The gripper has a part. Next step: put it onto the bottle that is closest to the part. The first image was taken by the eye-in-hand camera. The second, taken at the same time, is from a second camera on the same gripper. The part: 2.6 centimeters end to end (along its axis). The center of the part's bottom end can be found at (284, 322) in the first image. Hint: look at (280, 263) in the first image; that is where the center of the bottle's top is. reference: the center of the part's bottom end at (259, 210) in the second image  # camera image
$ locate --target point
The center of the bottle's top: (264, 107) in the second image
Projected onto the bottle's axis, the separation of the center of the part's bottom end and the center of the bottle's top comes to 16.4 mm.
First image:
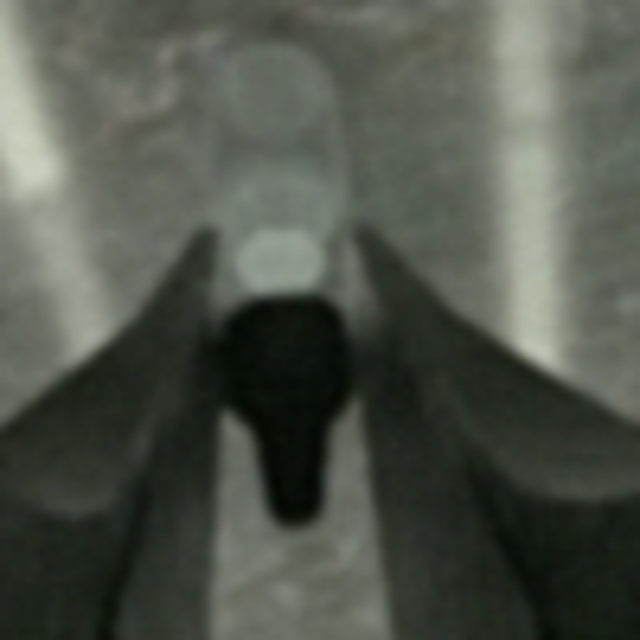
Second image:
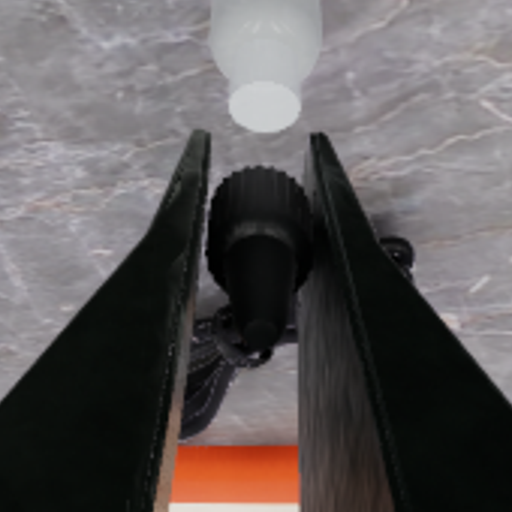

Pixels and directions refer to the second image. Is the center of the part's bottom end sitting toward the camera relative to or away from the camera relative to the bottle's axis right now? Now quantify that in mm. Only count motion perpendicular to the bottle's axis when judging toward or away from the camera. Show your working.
The second image: leading end at (259, 210), bottle at (264, 107)
The first image: leading end at (284, 322), bottle at (280, 263)
Let g be the gap along the axis, d the offset away from the second image's camera, and s the offset to the right in the second image
s ≈ -0.5 mm
In the second image it looks 14.8 mm out along the axis: 0.73 g + 0.68 d = 14.8
In the first image it looks 7.1 mm out along the axis: 0.63 g - 0.77 d + 0.06 s = 7.1
Solving: g = 16.4 mm, d = 4.2 mm
=> Away, 4.2 mm
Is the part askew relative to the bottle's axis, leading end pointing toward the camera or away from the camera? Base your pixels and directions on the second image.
Away
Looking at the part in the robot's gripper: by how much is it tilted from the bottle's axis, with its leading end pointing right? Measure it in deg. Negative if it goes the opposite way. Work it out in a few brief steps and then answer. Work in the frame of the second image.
Leading end at (259, 210)
20 mm back along its center line: (260, 303)
If it were straight, that would be at (257, 340)
The difference has a component of 2.2 px right
At about 7.67 px/mm, that's 2.2 / 7.67 = 0.3 mm
Its back end leans asin(0.3 / 20) = 1° that way, so its leading end points left
=> -1
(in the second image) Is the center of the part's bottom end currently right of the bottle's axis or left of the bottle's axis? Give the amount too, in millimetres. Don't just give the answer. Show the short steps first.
Leading end at (259, 210), bottle at (264, 107)
Gap along the axis ≈ 16.4 mm
Pushed straight on, it lands at (261, 125)
Its miss has a component of 3.3 px left
Scale that way ≈ 6.09 px/mm
Offset = 3.3 / 6.09 = 0.5 mm
=> Left, 0.5 mm
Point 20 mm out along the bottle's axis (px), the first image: (284, 367)
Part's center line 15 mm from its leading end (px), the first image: (291, 436)
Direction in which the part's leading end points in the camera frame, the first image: [-0.07, -0.84, 0.54]
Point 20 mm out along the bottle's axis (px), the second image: (263, 213)
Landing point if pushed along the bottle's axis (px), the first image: (280, 238)
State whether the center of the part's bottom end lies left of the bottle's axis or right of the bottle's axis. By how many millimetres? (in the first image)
Right, 0.2 mm
